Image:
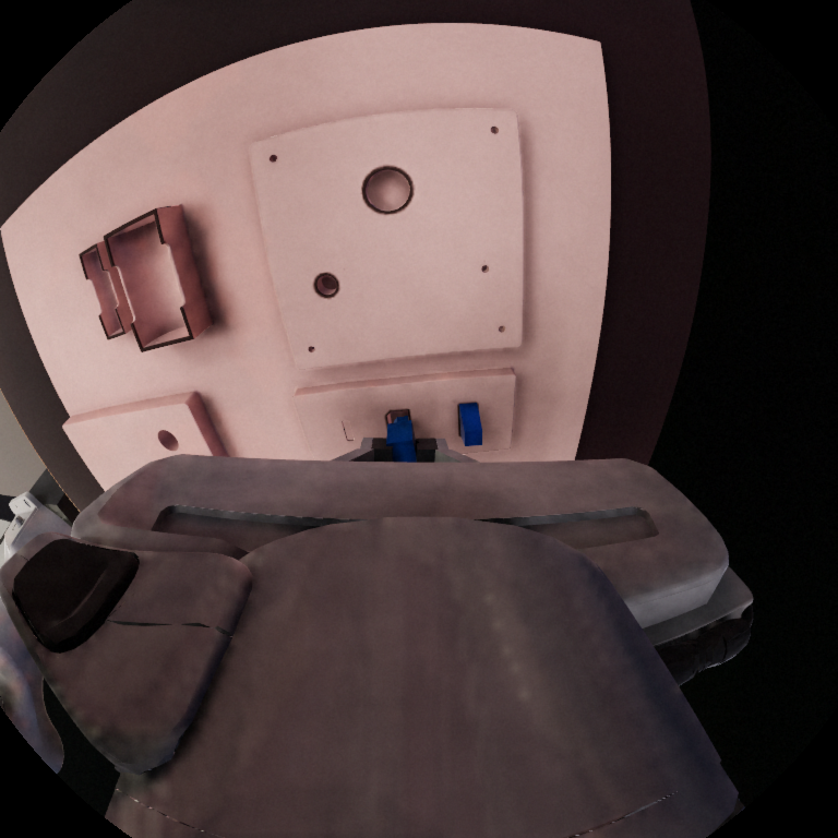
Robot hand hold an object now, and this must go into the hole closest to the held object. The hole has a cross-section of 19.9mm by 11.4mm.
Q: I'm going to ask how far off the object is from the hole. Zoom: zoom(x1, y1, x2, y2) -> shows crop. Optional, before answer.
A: zoom(330, 380, 440, 490)
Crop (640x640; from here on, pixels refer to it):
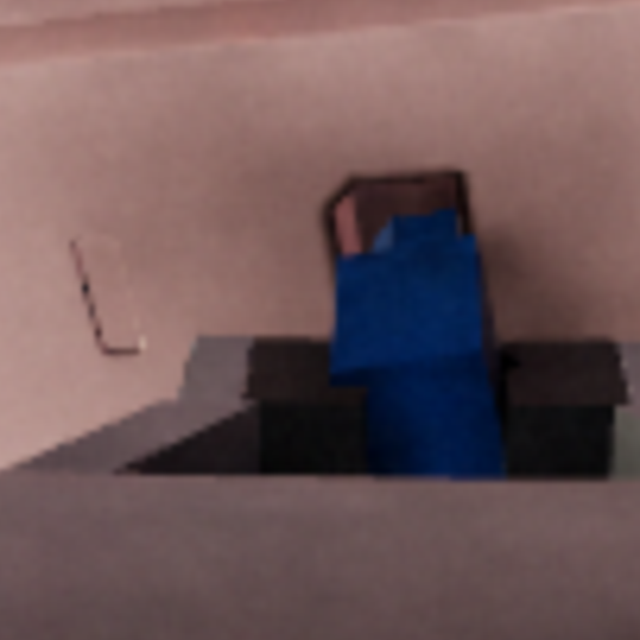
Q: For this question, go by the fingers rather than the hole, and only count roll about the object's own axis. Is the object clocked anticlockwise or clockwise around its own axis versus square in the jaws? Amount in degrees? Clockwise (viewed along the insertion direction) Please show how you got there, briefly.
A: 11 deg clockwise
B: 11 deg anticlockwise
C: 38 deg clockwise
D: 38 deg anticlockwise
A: Across its leading end, its midline runs from (386, 299) to (472, 285)
Square in the fingers, that would run from (385, 292) to (472, 292)
So it's rolled about 11° anticlockwise
=> B
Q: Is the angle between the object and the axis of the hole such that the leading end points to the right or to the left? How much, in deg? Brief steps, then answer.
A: Leading end at (429, 292)
20 mm back along its center line: (431, 420)
If it were straight, that would be at (428, 439)
The difference has a component of 2.8 px to the right
At about 12.06 px/mm, that's 2.8 / 12.06 = 0.2 mm
Its rear end leans asin(0.2 / 20) = 1° that way, so its leading end points to the left
=> Left, 1 deg
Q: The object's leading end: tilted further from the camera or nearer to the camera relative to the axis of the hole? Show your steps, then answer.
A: Leading end at (429, 292)
20 mm back along its center line: (431, 420)
If it were straight, that would be at (428, 439)
The difference has a component of 17.9 px nearer to the camera
At about 9.0 px/mm, that's 17.9 / 9.0 = 2.0 mm
Its rear end leans asin(2.0 / 20) = 6° that way, so its leading end points further from the camera
=> Further
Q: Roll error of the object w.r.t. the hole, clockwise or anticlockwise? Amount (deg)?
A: Anticlockwise, 3 deg
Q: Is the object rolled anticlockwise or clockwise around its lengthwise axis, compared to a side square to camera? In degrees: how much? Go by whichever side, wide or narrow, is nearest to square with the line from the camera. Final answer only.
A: Anticlockwise, 10 deg
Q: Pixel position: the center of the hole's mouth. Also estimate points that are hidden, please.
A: (405, 272)
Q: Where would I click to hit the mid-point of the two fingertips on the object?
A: (432, 413)
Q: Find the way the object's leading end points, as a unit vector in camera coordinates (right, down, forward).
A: [-0.05, -0.50, 0.86]
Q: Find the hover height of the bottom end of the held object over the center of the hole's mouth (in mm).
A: 3.6 mm
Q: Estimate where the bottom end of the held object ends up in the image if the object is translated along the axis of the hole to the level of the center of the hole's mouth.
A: (429, 268)
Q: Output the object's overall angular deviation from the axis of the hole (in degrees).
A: 6 deg
